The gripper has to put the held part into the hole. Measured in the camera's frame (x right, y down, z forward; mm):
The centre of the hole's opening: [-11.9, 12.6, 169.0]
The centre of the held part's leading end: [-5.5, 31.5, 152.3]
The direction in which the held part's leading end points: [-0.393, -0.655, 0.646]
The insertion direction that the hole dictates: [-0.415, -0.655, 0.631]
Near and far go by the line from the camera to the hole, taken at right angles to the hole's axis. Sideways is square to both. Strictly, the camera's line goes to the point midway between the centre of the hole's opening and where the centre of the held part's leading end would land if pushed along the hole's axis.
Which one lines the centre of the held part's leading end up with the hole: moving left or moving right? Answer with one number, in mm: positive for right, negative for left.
4.8
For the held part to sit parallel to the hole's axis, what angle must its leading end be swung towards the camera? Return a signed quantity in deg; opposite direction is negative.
1
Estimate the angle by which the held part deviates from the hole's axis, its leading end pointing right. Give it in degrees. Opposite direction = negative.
1
